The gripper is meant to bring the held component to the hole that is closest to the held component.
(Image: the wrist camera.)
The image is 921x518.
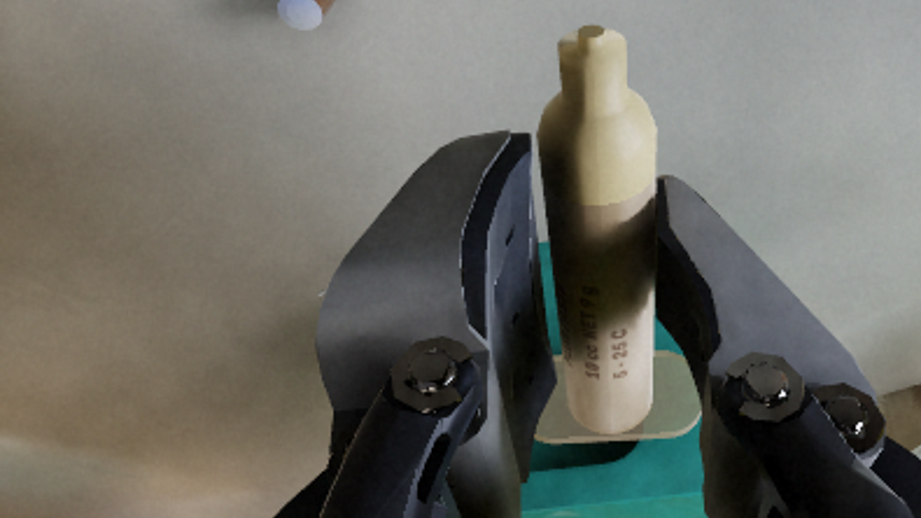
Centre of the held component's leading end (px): (610, 397)
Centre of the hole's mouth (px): (549, 419)
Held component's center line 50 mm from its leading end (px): (601, 230)
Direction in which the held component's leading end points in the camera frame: [0.04, 0.76, 0.65]
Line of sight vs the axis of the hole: 31.4°
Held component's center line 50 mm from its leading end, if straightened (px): (566, 244)
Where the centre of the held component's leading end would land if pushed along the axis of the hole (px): (613, 410)
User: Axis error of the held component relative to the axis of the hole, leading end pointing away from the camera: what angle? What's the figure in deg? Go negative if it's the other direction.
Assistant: -0.9
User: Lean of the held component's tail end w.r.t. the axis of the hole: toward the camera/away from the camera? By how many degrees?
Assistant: Away, 0.9°
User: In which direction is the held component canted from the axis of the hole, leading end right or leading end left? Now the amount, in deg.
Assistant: Left, 7.5°
